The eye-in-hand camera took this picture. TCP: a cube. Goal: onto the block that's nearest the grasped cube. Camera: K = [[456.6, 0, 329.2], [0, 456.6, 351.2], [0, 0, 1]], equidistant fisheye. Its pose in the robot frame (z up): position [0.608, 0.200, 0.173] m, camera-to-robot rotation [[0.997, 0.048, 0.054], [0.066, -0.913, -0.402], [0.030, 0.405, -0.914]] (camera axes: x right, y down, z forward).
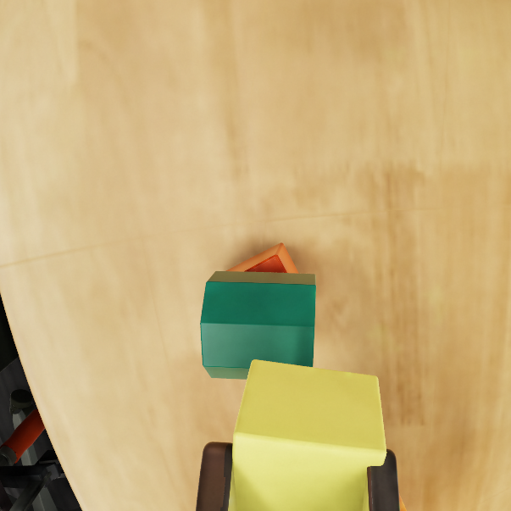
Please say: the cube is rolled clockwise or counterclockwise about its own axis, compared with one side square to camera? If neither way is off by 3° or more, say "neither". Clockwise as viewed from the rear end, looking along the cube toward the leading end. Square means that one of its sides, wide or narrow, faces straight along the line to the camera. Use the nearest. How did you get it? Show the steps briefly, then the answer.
Across its leading end, its midline runs from (247,404) to (367,420)
Square to the camera, that would run from (247,409) to (368,415)
So it's rolled about 6° clockwise
Final answer: Clockwise
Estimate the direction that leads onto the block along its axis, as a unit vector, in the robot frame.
[0.00, 0.00, -1.00]
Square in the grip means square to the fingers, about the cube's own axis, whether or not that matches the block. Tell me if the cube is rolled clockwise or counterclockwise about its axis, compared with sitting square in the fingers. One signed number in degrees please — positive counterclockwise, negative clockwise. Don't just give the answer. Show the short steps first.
Across its leading end, its midline runs from (247,404) to (367,420)
Square in the fingers, that would run from (247,410) to (368,414)
So it's rolled about 7° clockwise
Final answer: -7
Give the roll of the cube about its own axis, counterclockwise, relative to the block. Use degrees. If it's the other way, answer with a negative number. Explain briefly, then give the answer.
Across its leading end, its midline runs from (247,404) to (367,420)
Matched to the block, that would run from (247,409) to (368,415)
So it's rolled about 5° clockwise
Final answer: -5
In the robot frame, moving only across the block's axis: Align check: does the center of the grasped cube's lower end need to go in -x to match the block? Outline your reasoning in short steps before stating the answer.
Move right ≈ -18.2 mm, along [0.99, -0.11, 0.00]
Move away from the camera ≈ -4.9 mm, along [-0.11, -0.99, 0.00]
x: -18.2 × 0.99 + -4.9 × -0.11 = -17.5 mm
Final answer: Yes
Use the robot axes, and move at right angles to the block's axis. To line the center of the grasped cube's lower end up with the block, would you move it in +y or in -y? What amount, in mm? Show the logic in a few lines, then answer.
Move right ≈ -18.2 mm, along [0.99, -0.11, 0.00]
Move away from the camera ≈ -4.9 mm, along [-0.11, -0.99, 0.00]
y: -18.2 × -0.11 + -4.9 × -0.99 = 6.9 mm
Final answer: 6.9 mm +y
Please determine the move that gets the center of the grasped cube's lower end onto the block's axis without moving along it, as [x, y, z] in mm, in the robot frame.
[-17.6, 6.9, 0.0]
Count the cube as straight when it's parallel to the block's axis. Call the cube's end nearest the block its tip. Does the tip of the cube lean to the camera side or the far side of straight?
It leans to the camera side, by 2°.
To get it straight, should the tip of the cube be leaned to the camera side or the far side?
Lean it 2° to the far side.
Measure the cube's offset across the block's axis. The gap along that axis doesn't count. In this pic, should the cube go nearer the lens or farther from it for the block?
Nearer
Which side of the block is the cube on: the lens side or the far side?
the far side
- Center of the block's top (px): (256,347)
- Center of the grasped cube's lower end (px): (307,413)
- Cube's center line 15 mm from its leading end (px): (306,445)
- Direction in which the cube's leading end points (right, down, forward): [-0.02, -0.43, 0.90]
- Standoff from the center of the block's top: 28.3 mm
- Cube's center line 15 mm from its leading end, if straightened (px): (307,443)
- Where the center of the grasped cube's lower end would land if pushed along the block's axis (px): (308,368)
